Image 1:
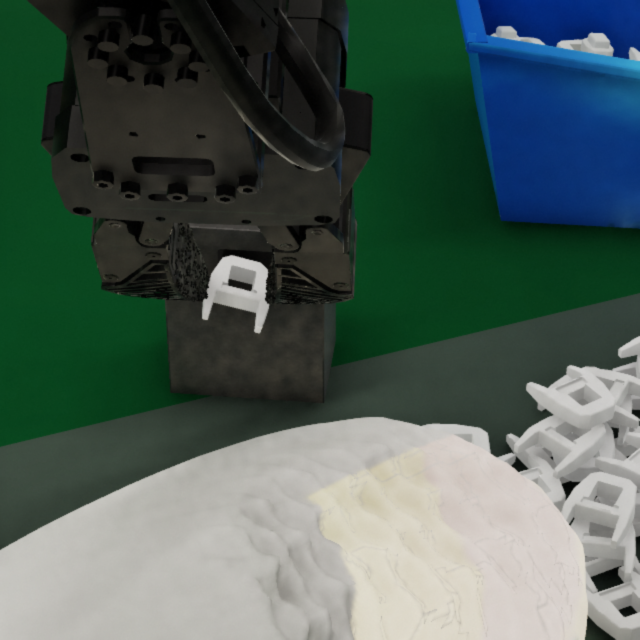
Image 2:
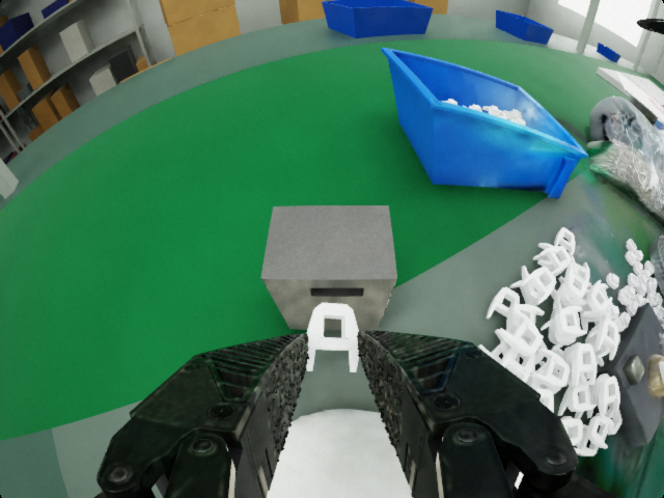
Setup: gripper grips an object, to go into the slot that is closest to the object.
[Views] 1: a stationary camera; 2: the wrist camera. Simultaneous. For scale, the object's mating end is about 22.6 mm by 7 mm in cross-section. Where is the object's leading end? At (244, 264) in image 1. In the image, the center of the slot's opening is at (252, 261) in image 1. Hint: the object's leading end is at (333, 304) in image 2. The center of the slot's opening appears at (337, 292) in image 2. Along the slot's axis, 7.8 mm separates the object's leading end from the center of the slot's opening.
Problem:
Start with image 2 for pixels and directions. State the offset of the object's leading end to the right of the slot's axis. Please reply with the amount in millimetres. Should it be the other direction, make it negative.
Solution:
-1.6

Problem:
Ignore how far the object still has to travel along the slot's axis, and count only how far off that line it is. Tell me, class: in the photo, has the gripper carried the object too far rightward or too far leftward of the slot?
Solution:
It has carried it too far leftward.

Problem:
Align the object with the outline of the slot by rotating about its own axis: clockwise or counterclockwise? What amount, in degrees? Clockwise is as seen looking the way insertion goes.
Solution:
15° counterclockwise

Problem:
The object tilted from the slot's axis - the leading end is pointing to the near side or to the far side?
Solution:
near side

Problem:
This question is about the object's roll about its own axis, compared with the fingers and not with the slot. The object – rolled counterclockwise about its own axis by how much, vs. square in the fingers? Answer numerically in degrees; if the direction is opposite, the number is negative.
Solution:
-14

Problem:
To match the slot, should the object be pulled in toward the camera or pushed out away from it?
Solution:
Pushed out
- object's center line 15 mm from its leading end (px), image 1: (238, 292)
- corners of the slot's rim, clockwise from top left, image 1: (217, 248), (286, 252), (286, 275), (218, 270)
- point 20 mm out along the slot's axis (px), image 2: (336, 333)
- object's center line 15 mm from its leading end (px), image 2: (332, 337)
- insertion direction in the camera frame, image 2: [0.02, -0.84, 0.54]
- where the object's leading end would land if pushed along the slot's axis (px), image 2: (333, 288)
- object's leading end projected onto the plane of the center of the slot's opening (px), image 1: (247, 252)

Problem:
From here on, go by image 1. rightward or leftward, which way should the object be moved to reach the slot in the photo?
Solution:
rightward

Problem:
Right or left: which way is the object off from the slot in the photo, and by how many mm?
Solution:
Left, 2.4 mm
